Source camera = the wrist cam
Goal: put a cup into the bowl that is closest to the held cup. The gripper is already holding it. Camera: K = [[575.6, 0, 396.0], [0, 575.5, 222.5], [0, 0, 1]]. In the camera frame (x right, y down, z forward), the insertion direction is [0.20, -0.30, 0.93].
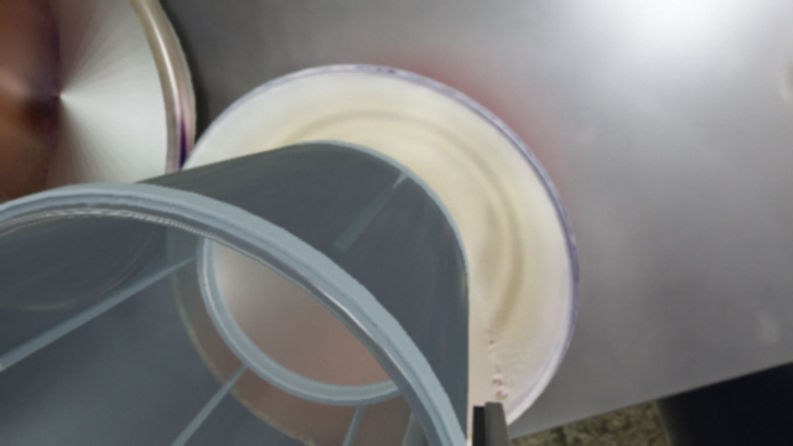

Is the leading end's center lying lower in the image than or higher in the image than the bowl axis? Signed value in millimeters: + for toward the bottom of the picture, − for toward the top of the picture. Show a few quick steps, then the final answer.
Leading end at [333, 274], bowl at [357, 285]
Gap along the axis ≈ 3.5 mm
Pushed straight in, it lands at [335, 272]
Its miss has a component of 11.3 px toward the top of the picture
Scale that way ≈ 1.93 px/mm
Offset = 11.3 / 1.93 = 5.9 mm
Answer: -5.9

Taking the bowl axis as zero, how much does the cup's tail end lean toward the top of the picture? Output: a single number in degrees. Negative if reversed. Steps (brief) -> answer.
Leading end at [333, 274]
50 mm back along its center line: [295, 322]
If it were straight, that would be at [294, 323]
The difference has a component of 1.0 px toward the top of the picture
At about 2.29 px/mm, that's 1.0 / 2.29 = 0.4 mm
Its tail end leans asin(0.4 / 50) = 0° that way
Answer: 0
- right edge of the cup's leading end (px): [469, 285]
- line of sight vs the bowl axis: 28 degrees
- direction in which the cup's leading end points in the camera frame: [0.20, -0.29, 0.94]
